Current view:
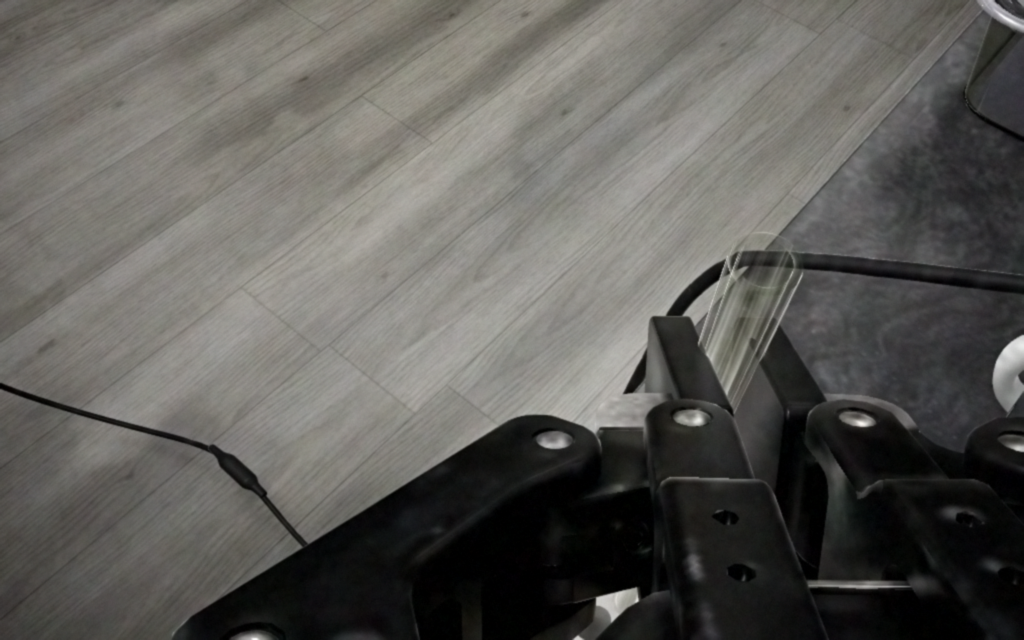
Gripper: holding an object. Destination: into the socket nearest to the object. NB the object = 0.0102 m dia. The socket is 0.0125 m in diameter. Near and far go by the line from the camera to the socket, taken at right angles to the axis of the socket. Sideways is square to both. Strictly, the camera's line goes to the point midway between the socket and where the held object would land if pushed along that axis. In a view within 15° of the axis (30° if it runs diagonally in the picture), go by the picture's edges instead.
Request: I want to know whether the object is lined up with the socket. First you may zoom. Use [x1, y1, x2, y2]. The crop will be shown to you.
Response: [560, 460, 740, 640]
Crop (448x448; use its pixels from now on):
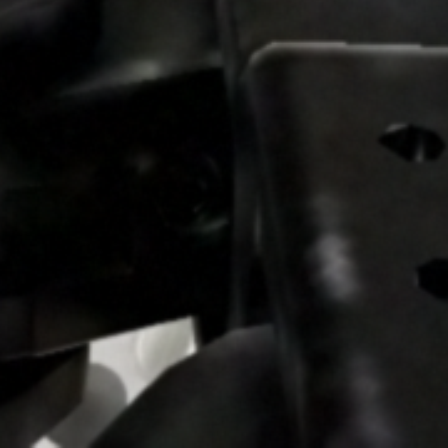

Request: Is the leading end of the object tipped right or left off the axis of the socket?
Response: left

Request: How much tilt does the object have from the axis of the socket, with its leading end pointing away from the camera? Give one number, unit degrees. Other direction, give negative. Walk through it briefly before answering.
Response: Leading end at [169, 352]
10 mm back along its center line: [176, 335]
If it were straight, that would be at [149, 313]
The difference has a component of 27.8 px closer to the camera
At about 6.83 px/mm, that's 27.8 / 6.83 = 4.1 mm
Its tail end leans asin(4.1 / 10) = 24° that way, so its leading end points farther from the camera
Final answer: +24
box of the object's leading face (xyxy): [130, 313, 208, 392]
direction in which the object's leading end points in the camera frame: [0.02, 0.48, 0.88]
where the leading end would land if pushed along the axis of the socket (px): [174, 362]
